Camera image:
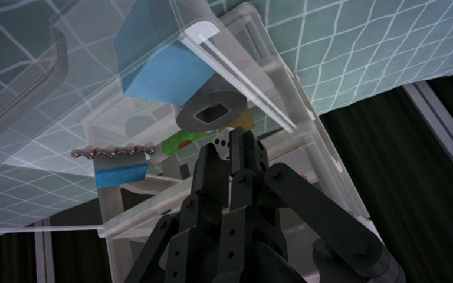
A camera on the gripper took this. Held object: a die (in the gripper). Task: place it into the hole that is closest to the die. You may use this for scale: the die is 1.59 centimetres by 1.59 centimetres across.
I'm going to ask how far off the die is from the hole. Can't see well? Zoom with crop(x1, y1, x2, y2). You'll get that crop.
crop(150, 70, 250, 170)
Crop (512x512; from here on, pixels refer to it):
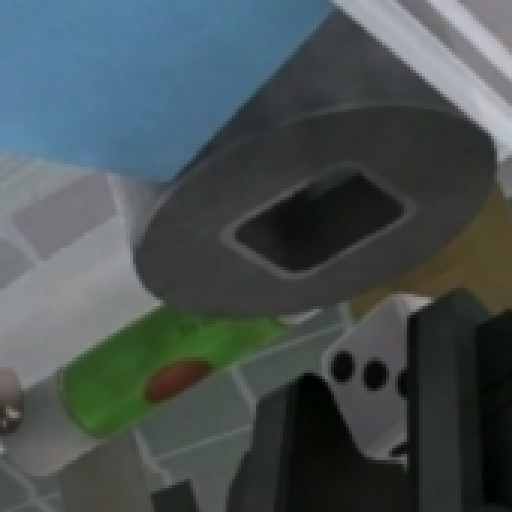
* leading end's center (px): (390,328)
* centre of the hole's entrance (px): (320,222)
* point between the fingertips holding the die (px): (407,426)
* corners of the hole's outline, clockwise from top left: (224,234), (346,162), (412,212), (297,276)
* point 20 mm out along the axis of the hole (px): (366,355)
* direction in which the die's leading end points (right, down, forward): [-0.40, -0.82, 0.42]
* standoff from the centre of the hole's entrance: 17.8 mm
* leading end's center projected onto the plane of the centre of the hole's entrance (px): (348,211)
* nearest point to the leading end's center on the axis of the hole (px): (361,340)
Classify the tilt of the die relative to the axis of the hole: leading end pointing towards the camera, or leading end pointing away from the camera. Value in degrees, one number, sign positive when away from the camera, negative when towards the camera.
1
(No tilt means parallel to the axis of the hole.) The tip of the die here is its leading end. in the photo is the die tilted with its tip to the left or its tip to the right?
left
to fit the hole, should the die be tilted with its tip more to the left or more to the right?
right
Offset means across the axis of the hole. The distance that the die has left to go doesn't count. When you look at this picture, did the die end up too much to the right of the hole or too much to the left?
right
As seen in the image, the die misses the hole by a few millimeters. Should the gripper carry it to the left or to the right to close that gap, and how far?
To the left, 4.0 mm
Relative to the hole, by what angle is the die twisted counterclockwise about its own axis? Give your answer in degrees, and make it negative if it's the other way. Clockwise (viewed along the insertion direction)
15
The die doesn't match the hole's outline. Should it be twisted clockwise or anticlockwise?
clockwise
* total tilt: 6°
